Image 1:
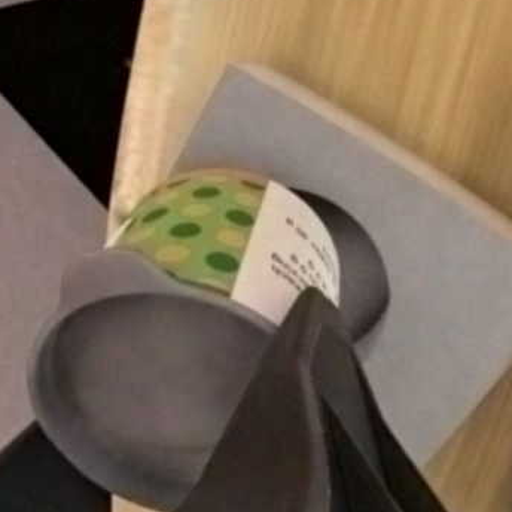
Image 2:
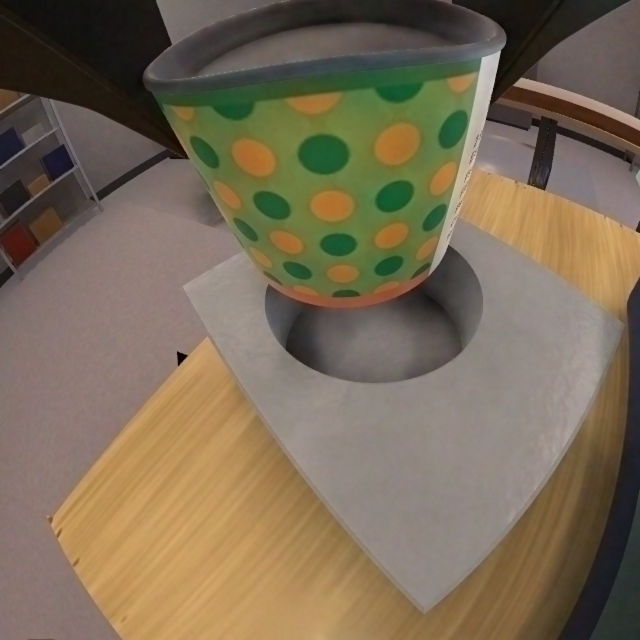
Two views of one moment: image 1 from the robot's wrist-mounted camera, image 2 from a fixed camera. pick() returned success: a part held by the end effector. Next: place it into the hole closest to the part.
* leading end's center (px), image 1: (226, 273)
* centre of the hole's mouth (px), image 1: (279, 295)
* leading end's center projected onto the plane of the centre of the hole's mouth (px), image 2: (349, 255)
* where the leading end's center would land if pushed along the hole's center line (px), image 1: (241, 258)
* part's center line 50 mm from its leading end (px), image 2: (322, 43)
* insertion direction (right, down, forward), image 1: [0.19, -0.42, 0.89]
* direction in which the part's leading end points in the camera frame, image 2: [0.14, 0.41, 0.90]
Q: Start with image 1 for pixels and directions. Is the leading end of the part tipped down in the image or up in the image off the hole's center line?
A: up
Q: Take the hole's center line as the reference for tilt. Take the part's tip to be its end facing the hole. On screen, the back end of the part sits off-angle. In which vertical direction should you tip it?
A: Up
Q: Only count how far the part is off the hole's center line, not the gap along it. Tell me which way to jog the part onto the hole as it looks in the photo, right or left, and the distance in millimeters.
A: Right, 11.1 millimeters
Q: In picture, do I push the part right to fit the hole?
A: Yes
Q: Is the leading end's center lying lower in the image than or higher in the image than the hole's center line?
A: higher
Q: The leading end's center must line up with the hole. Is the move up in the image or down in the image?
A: down
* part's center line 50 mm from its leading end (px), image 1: (181, 400)
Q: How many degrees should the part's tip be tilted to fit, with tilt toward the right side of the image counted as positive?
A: 5°
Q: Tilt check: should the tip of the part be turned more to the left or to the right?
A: right
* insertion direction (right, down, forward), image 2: [0.13, 0.64, 0.76]
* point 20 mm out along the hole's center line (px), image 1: (262, 319)
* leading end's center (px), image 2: (345, 215)
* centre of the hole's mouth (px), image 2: (373, 284)
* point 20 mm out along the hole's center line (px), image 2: (372, 225)
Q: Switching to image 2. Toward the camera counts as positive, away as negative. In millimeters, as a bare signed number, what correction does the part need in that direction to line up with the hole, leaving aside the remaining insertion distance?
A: 13.8
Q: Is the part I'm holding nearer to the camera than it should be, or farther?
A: It's farther than it should be.
